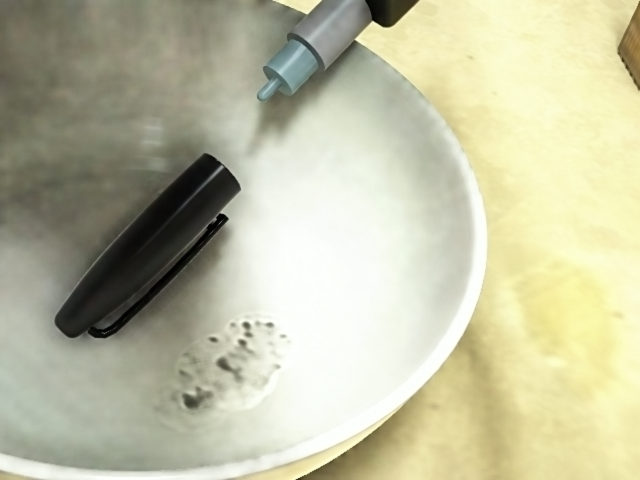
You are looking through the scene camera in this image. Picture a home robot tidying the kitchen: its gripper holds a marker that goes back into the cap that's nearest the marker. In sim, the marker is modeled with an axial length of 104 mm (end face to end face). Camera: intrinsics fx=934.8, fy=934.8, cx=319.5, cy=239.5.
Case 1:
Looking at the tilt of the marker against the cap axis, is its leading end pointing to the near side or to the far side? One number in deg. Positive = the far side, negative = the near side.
0.1
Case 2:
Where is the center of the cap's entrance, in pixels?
[222, 171]
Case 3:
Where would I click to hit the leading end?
[258, 100]
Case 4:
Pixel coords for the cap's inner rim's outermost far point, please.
[219, 174]
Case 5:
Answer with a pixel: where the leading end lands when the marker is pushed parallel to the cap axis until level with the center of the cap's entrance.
[203, 154]
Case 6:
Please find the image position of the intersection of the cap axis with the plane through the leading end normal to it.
[277, 117]
